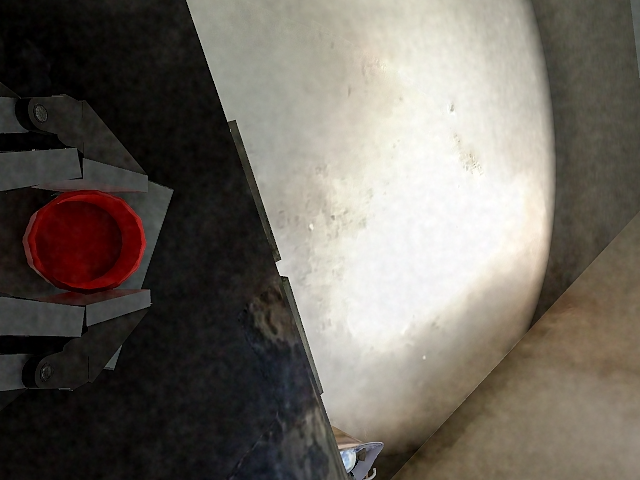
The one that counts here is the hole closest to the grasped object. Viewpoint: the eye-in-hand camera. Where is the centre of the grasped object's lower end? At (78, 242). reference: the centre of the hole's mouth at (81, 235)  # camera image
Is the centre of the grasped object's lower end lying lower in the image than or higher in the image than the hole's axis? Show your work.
Leading end at (78, 242), hole at (81, 235)
Gap along the axis ≈ 2.7 mm
Pushed straight in, it lands at (76, 242)
Its miss has a component of 6.8 px toward the bottom of the picture
Scale that way ≈ 2.53 px/mm
Offset = 6.8 / 2.53 = 2.7 mm
Answer: lower
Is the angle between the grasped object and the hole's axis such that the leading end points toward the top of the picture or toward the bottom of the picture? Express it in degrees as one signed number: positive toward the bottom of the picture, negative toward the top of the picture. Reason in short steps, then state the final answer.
Leading end at (78, 242)
20 mm back along its center line: (87, 242)
If it were straight, that would be at (88, 242)
The difference has a component of 0.5 px toward the top of the picture
At about 2.83 px/mm, that's 0.5 / 2.83 = 0.2 mm
Its rear end leans asin(0.2 / 20) = 1° that way, so its leading end points toward the bottom of the picture
Answer: 1
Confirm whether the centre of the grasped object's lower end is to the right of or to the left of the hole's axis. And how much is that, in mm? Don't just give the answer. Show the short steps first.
Leading end at (78, 242), hole at (81, 235)
Gap along the axis ≈ 2.7 mm
Pushed straight in, it lands at (76, 242)
Its miss has a component of 5.0 px to the left
Scale that way ≈ 2.86 px/mm
Offset = 5.0 / 2.86 = 1.7 mm
Answer: left, 1.7 mm
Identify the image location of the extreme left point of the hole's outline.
(25, 235)
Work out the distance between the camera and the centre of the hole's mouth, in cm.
19.6 cm
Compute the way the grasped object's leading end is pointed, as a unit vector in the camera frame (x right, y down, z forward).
[-0.62, 0.01, 0.79]
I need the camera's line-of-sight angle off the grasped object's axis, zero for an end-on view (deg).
9 degrees
